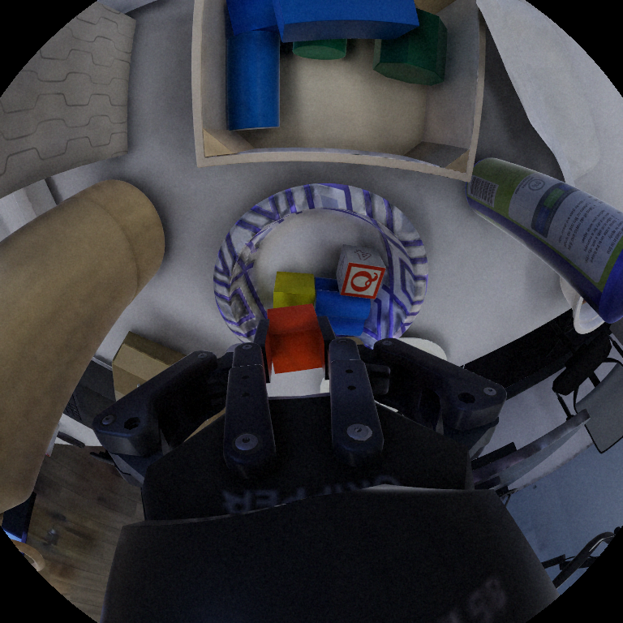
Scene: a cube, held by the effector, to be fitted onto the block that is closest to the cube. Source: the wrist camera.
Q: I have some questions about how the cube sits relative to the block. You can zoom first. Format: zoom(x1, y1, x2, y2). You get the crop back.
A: zoom(210, 250, 350, 390)
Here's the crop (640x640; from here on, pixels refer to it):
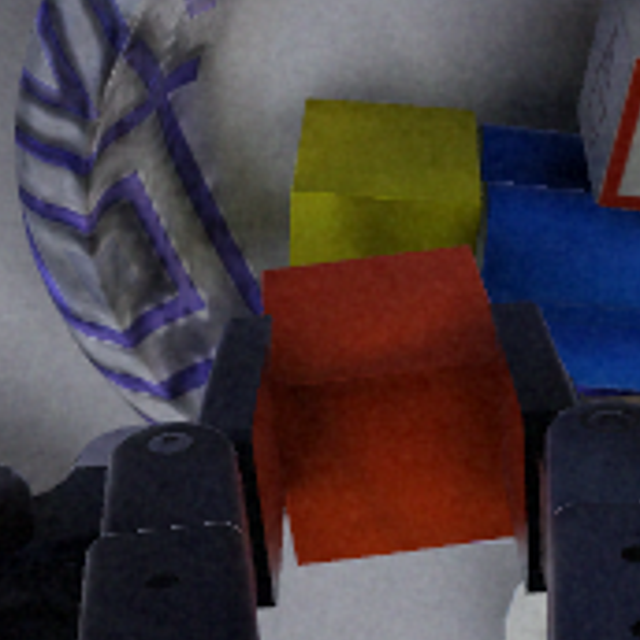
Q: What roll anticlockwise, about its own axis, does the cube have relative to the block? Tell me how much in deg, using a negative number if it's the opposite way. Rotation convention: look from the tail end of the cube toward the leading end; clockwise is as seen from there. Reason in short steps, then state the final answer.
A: Across its leading end, its midline runs from [275, 356] to [475, 331]
Matched to the block, that would run from [274, 344] to [474, 343]
So it's rolled about 8° anticlockwise
So: 8
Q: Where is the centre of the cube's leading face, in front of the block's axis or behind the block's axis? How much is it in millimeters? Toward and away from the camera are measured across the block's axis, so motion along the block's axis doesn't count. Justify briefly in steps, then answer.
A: Leading end at [375, 344], block at [380, 273]
Gap along the axis ≈ 19.7 mm
Pushed straight on, it lands at [378, 259]
Its miss has a component of 13.6 px toward the viewer
Scale that way ≈ 5.02 px/mm
Offset = 13.6 / 5.02 = 2.7 mm
So: in front, 2.7 mm
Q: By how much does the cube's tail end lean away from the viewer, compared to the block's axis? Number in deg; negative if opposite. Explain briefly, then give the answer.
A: Leading end at [375, 344]
20 mm back along its center line: [389, 427]
If it were straight, that would be at [372, 445]
The difference has a component of 17.1 px toward the viewer
At about 5.3 px/mm, that's 17.1 / 5.3 = 3.2 mm
Its tail end leans asin(3.2 / 20) = 9° that way, so its leading end points away from the viewer
So: -9
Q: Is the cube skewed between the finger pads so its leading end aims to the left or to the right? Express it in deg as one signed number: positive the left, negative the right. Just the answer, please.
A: 4
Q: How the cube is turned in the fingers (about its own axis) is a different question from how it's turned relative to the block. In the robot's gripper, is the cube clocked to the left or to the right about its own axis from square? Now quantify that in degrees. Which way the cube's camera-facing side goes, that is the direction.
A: left, 2°
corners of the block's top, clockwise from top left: [289, 191], [484, 204], [462, 347], [286, 337]
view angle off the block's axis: 38°
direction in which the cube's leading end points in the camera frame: [-0.16, -0.49, 0.86]
